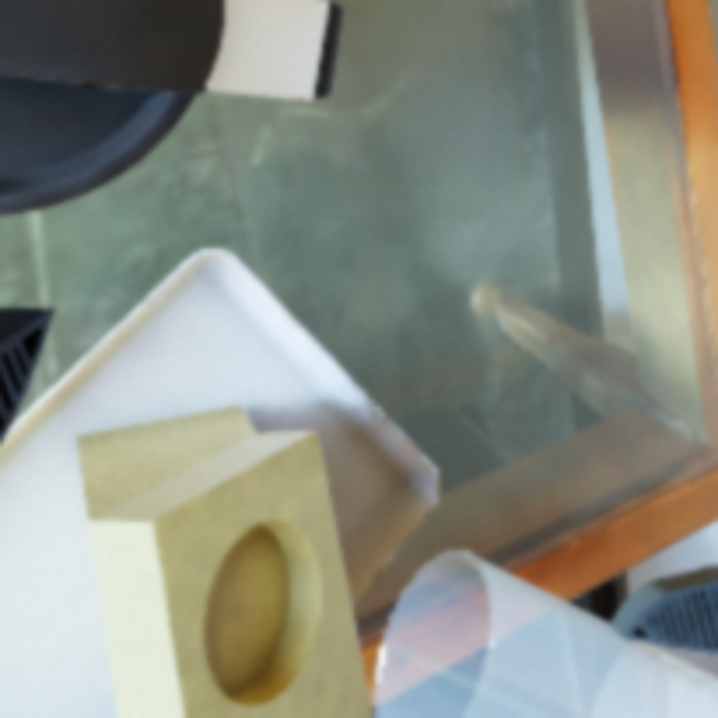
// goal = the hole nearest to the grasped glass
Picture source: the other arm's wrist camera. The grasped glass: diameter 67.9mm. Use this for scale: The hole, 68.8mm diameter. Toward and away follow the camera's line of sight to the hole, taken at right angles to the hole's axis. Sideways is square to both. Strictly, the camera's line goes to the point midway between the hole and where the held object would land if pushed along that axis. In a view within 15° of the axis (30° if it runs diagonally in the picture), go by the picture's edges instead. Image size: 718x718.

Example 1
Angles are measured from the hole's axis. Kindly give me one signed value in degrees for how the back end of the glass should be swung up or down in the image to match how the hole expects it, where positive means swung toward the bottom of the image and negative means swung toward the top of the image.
-13°
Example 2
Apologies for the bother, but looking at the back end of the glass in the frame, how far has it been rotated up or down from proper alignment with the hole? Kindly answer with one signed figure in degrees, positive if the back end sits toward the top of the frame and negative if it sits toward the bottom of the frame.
-13°
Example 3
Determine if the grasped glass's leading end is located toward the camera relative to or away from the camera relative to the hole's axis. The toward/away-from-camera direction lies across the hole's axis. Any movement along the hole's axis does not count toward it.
Toward
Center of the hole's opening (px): [266, 608]
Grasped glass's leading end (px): [436, 651]
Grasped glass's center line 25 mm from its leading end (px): [488, 675]
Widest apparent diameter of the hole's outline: 189 px
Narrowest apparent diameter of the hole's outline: 114 px
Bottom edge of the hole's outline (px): [249, 706]
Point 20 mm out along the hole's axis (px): [297, 611]
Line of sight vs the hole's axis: 42°
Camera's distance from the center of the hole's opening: 52.3 cm
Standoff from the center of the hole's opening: 105.9 mm
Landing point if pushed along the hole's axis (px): [250, 632]
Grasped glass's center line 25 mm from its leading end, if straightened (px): [489, 656]
